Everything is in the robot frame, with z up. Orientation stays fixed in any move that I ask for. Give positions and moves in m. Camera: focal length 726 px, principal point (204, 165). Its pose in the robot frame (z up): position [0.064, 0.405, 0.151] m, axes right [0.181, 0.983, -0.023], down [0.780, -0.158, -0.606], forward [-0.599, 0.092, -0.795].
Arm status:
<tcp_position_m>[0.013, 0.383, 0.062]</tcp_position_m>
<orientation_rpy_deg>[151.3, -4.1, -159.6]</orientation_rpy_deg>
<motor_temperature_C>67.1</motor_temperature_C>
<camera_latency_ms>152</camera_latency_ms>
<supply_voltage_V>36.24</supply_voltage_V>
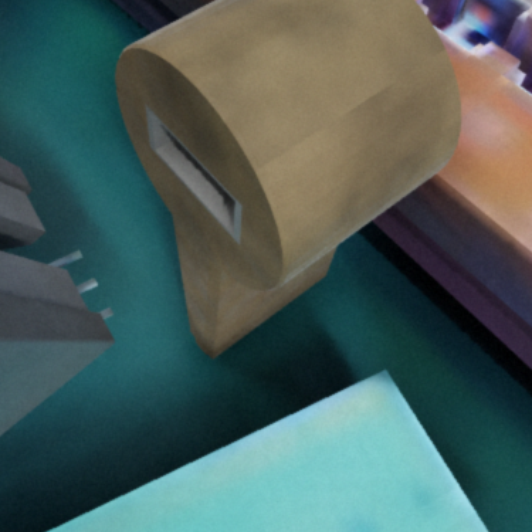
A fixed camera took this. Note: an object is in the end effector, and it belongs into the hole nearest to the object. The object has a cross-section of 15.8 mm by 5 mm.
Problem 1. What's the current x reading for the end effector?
0.013

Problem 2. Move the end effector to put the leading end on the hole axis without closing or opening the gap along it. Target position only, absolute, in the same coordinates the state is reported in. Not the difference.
[0.014, 0.383, 0.075]

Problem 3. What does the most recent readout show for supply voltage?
36.24 V
